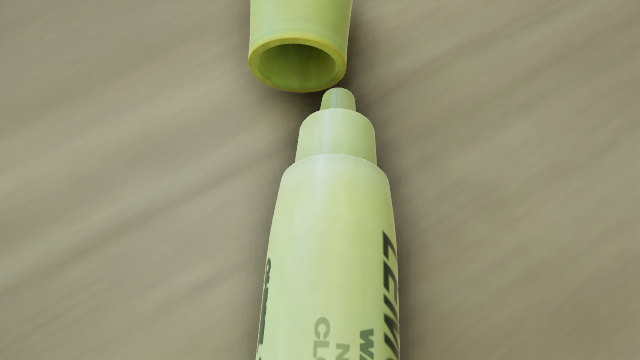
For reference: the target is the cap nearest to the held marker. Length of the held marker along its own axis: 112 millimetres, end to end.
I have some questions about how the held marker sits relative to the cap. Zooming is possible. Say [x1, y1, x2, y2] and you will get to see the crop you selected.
[160, 0, 440, 280]
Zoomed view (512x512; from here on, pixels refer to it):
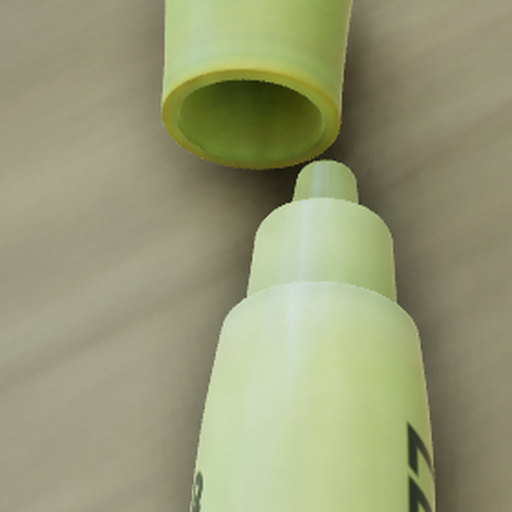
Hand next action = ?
Swing the held marker's back end 11° further from the camera, pivoting on its leading end. Shift the held marker 7 mm to the left and 4 mm nearer to the camera. Then push it straight in.
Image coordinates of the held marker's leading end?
(327, 163)
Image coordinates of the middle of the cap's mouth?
(250, 123)
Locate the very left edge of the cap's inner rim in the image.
(177, 119)
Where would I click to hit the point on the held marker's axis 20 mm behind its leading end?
(319, 348)
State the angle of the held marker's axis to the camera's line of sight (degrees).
47°
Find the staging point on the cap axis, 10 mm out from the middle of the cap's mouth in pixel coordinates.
(243, 224)
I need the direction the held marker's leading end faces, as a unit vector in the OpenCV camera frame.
[0.05, -0.82, 0.57]
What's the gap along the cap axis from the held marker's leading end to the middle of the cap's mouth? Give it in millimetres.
1 mm
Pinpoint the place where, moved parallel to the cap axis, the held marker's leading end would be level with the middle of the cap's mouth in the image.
(327, 149)
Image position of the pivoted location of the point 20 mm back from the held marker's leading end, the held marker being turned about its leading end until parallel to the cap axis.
(319, 370)
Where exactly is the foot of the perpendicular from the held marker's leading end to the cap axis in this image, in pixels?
(249, 137)
